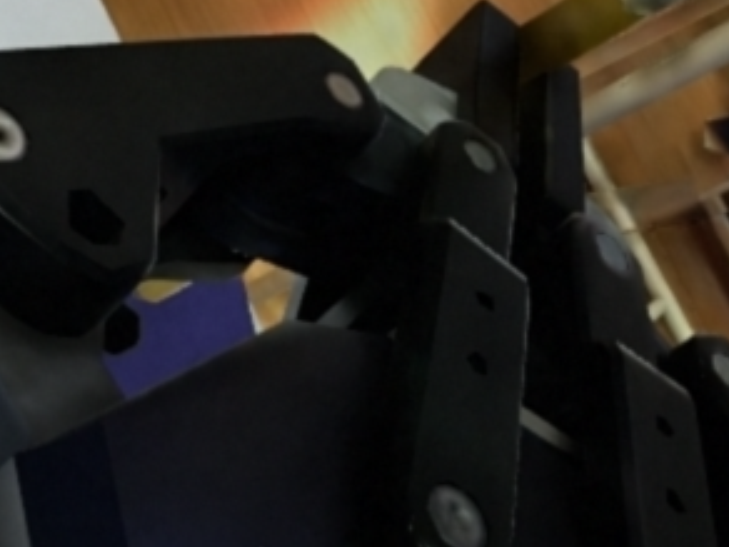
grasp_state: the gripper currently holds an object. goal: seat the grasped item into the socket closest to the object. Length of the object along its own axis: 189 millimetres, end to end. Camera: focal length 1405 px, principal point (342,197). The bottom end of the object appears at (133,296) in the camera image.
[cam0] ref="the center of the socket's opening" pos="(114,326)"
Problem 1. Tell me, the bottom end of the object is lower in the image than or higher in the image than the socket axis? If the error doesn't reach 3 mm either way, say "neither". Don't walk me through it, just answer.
higher

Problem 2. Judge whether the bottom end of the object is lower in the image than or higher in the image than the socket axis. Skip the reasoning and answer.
higher
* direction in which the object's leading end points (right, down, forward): [-0.50, 0.29, 0.82]
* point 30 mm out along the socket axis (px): (162,292)

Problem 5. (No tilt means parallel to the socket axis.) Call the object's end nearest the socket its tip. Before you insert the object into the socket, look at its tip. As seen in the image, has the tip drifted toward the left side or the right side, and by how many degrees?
The left side, 2 degrees

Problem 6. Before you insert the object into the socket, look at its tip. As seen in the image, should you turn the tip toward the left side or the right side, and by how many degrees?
The right side, 2 degrees
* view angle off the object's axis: 26°
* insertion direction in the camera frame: [-0.47, 0.32, 0.82]
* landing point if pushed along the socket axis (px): (115,309)

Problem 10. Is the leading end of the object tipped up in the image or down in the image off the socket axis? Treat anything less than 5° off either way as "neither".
neither
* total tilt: 2°
